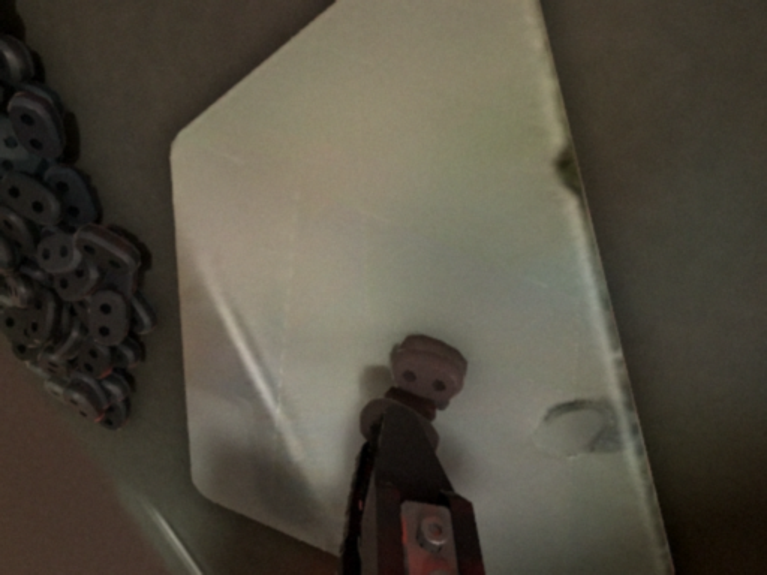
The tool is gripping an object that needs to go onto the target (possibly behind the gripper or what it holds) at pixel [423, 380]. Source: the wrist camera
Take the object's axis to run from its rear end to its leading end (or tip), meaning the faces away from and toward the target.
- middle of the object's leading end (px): (404, 423)
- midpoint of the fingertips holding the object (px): (390, 423)
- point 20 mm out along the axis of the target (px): (401, 426)
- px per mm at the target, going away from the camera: 2.6
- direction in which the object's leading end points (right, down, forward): [0.44, -0.40, 0.81]
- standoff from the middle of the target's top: 19 mm
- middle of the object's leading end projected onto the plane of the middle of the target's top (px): (424, 381)
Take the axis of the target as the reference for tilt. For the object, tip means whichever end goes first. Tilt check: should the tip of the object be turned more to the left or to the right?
left
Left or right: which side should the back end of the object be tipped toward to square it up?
Right
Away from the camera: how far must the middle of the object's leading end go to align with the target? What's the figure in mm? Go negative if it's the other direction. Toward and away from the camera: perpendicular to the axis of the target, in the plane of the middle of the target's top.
0
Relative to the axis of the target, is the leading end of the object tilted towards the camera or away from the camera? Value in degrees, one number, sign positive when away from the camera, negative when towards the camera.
1
